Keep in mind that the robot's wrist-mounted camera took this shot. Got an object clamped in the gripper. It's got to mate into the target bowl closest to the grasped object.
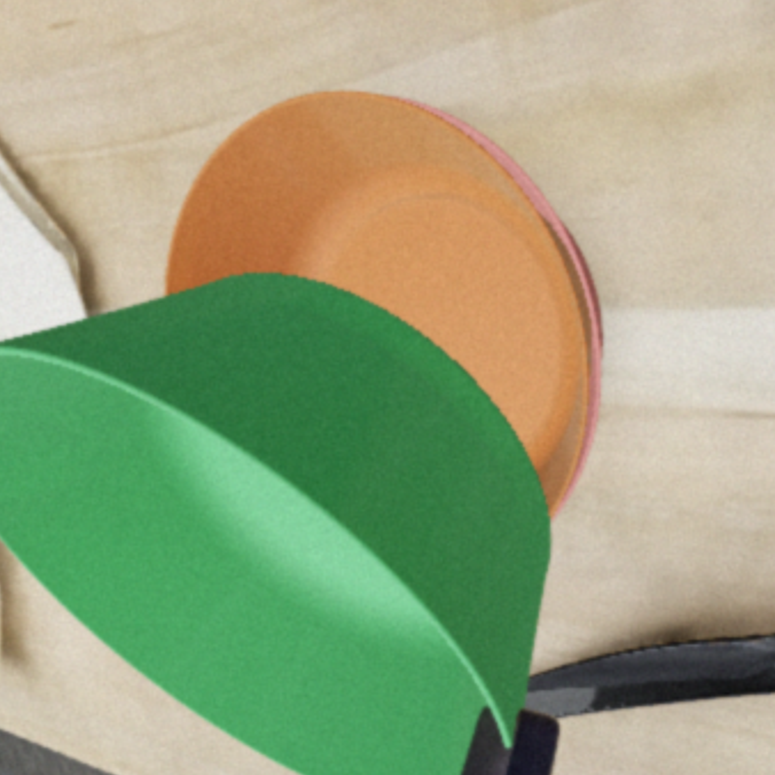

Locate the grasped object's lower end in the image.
(354, 476)
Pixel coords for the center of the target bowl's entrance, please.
(350, 380)
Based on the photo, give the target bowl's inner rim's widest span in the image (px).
505 px
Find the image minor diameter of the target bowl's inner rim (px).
396 px
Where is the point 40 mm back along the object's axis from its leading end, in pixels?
(242, 607)
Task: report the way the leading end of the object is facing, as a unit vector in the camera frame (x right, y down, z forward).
[0.45, -0.68, 0.58]
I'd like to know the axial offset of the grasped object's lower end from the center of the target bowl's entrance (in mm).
19.8 mm
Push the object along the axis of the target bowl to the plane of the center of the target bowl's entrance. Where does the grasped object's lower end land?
(398, 451)
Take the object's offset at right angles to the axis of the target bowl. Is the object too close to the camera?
Yes.
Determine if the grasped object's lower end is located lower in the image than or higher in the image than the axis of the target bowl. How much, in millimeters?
lower, 20.4 mm
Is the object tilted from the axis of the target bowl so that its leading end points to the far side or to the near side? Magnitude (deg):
near side, 13°
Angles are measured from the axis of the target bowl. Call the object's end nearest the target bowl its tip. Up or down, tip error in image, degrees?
Up 16°
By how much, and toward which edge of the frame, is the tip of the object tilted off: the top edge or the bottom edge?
16° toward the top edge
